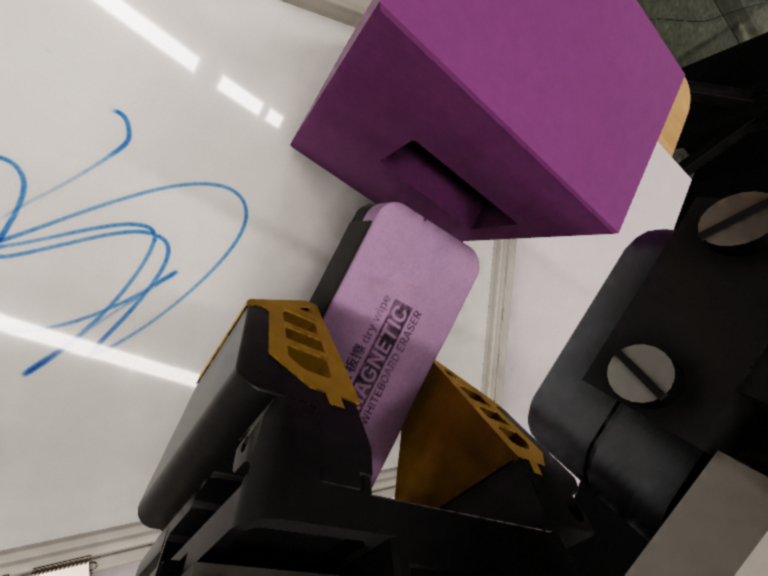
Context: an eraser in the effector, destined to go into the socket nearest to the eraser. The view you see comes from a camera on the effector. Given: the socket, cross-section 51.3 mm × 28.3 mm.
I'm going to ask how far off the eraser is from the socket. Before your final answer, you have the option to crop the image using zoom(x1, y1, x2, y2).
zoom(250, 90, 660, 500)
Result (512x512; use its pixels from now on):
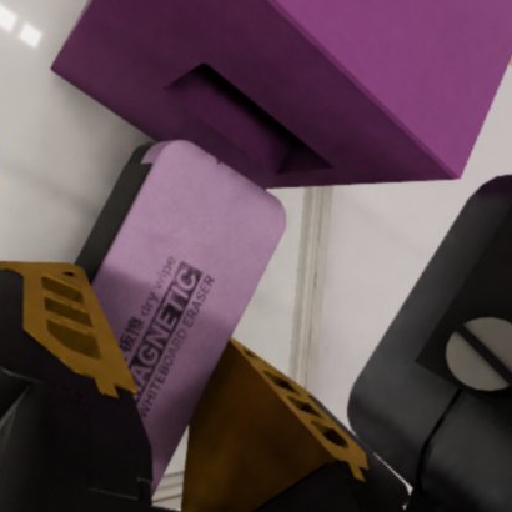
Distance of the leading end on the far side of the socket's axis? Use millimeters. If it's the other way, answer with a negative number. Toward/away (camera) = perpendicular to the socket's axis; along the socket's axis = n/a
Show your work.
Leading end at [218, 168], socket at [246, 127]
Gap along the axis ≈ 11.9 mm
Pushed straight in, it lands at [233, 136]
Its miss has a component of 13.5 px away from the camera
Scale that way ≈ 1.33 px/mm
Offset = 13.5 / 1.33 = 10.2 mm
=> +10.2
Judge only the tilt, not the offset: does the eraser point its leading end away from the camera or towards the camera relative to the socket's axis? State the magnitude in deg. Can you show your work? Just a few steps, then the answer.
If it were straight, the eraser would be seen about 72° from end-on
It's seen about 76° from end-on
Its rear end leans 76 - 72 = 4° away from the camera, so its leading end points towards the camera
=> towards, 4°
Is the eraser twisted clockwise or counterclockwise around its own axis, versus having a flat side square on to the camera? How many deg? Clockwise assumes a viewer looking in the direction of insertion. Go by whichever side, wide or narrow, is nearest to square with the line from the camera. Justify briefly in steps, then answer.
Across its leading end, its midline runs from [168, 135] to [262, 197]
Square to the camera, that would run from [162, 140] to [274, 196]
So it's rolled about 26° clockwise
=> clockwise, 26°
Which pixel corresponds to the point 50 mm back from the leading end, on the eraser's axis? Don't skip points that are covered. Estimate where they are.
[148, 307]
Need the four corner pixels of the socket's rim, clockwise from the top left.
[159, 88], [204, 61], [336, 168], [275, 174]
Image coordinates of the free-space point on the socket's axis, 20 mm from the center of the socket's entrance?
[217, 185]
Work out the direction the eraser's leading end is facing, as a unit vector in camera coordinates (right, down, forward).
[0.45, -0.89, 0.03]
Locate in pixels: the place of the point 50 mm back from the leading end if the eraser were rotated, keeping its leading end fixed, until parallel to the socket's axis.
[149, 308]
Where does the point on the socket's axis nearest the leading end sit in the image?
[229, 161]
